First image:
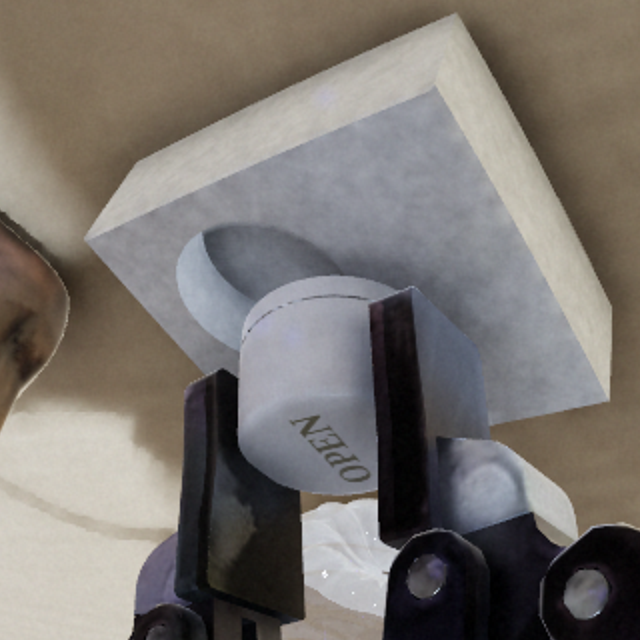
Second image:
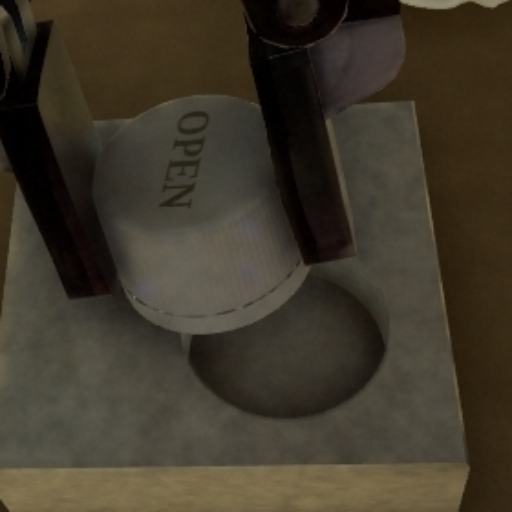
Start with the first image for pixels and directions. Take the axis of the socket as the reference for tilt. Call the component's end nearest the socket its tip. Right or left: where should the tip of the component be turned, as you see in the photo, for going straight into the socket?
right
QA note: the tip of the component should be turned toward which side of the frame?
Right
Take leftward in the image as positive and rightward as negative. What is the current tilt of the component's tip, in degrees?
14°
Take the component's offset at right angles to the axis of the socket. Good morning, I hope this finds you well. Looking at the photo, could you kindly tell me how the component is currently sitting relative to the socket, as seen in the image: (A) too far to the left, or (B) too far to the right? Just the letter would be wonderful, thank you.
B
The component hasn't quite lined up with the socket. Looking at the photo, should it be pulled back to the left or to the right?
It should be pulled back to the left.
